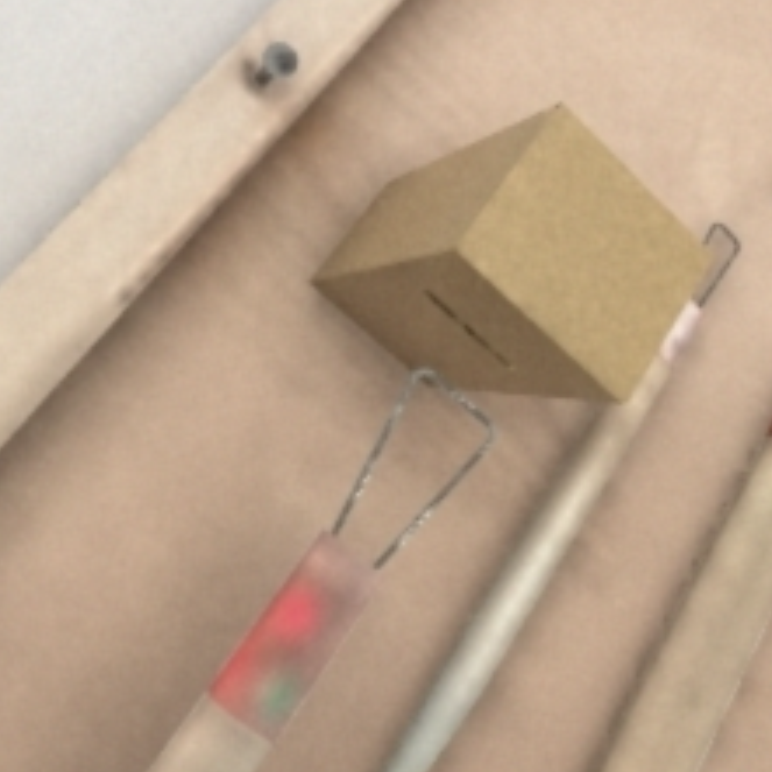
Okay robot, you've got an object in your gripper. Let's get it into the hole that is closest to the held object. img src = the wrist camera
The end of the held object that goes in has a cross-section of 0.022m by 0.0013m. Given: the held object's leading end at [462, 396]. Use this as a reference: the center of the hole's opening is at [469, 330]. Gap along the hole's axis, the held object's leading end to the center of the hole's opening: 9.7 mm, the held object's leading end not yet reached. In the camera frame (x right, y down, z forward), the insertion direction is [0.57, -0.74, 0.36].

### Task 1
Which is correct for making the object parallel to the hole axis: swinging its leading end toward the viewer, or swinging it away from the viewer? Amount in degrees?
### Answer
1 degree away
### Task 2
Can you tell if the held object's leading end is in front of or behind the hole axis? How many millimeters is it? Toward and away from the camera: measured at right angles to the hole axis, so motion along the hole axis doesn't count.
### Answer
Can't tell exactly from this view: somewhere between 1 mm in front and 9 mm behind. I'd look again from closer, or from another side.
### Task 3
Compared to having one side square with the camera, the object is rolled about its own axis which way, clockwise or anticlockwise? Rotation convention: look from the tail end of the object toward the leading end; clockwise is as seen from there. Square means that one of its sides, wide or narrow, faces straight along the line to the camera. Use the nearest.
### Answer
clockwise
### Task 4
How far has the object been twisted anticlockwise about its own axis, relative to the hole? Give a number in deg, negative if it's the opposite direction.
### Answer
0
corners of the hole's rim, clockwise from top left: [421, 291], [428, 290], [516, 369], [508, 369]
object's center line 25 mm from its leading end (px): [386, 505]
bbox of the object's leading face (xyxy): [423, 363, 500, 428]
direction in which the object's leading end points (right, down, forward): [0.58, -0.74, 0.34]
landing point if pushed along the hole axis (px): [489, 356]
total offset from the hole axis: 9 mm
